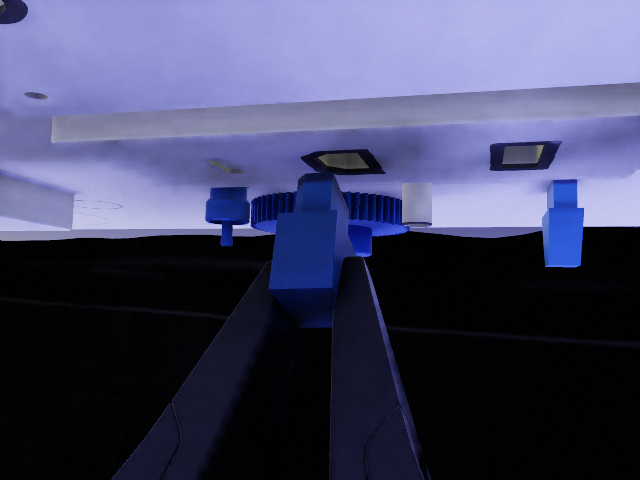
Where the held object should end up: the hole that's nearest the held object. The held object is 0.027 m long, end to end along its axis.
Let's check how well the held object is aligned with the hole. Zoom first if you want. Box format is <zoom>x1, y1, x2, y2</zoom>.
<zoom>190, 100, 440, 350</zoom>
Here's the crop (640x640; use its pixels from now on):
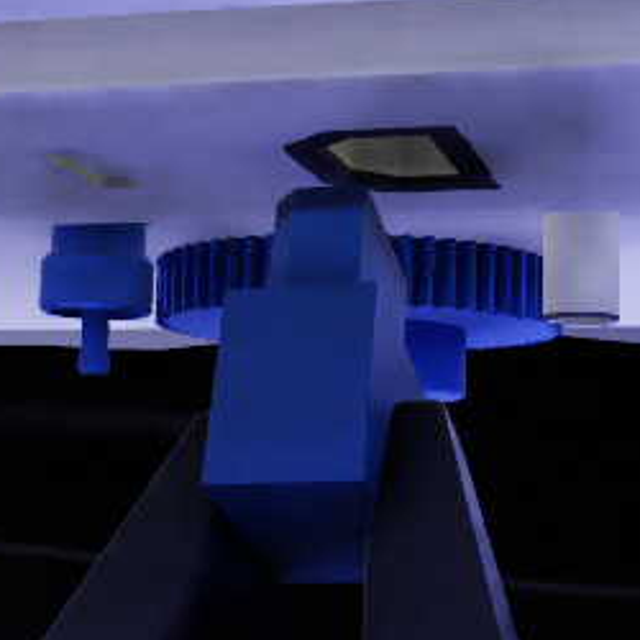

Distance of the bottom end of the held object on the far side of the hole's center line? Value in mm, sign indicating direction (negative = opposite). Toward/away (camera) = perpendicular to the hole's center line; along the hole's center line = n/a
-0.1

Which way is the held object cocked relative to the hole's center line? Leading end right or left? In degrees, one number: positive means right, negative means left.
3

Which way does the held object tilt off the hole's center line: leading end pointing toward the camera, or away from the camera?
away

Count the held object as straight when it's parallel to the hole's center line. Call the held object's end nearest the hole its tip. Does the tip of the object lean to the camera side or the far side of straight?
It leans to the far side, by 22°.

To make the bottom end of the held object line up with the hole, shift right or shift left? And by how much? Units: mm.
right, 4.0 mm
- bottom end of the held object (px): (342, 240)
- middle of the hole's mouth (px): (391, 163)
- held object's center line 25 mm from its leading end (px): (318, 516)
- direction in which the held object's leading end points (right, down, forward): [0.07, -0.89, 0.46]
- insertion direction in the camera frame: [0.03, -0.99, 0.10]
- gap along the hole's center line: 6.7 mm
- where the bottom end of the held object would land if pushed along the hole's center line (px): (344, 162)
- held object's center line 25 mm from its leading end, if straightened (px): (334, 538)
